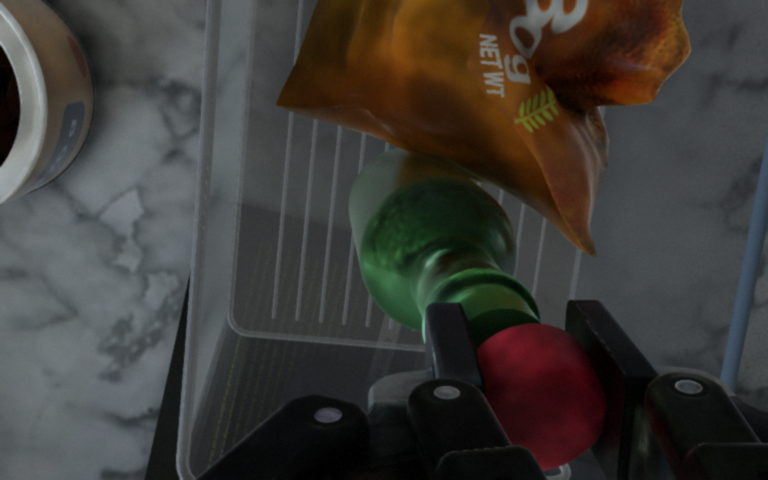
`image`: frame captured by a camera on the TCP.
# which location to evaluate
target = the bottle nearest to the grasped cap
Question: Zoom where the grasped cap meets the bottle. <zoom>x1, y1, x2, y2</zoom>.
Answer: <zoom>400, 190, 670, 460</zoom>
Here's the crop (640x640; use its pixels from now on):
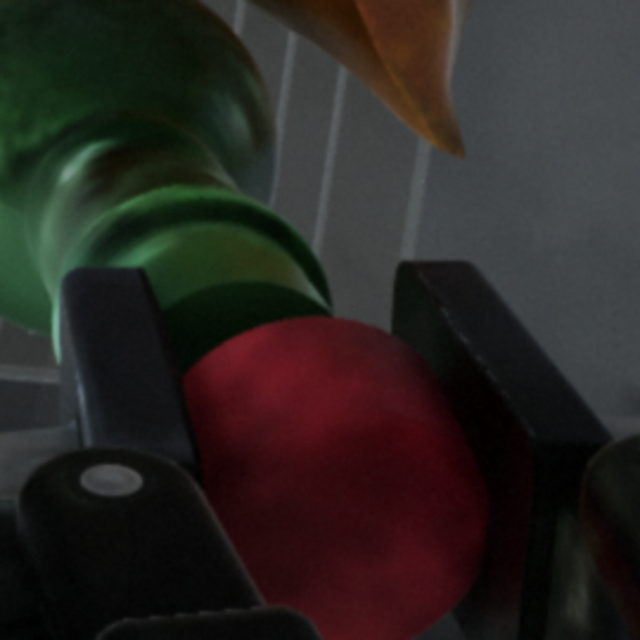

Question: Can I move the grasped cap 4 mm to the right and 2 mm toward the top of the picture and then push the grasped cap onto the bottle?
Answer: No. That move goes the wrong way. Tilt the grasped cap's tail end 14 deg toward the top of the picture, pivoting on its leading end. Shift the grasped cap 4 mm to the left and 2 mm toward the top of the picture. Then guide it straight on.

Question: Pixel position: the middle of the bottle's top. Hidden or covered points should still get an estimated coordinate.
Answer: (240, 403)

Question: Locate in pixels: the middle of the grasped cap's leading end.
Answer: (298, 441)

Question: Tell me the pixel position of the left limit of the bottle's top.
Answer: (113, 407)

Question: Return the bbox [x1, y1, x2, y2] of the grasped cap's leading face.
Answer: [151, 314, 445, 559]

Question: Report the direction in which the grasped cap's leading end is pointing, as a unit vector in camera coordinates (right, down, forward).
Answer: [-0.06, -0.44, 0.89]

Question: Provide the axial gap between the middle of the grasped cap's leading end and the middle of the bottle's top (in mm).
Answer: 5 mm

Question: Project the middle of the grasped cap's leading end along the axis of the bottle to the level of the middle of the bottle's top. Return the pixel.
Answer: (284, 419)

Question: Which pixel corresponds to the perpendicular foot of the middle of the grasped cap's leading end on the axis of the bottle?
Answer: (253, 424)

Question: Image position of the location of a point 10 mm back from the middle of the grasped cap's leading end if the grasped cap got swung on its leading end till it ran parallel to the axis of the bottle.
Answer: (331, 490)
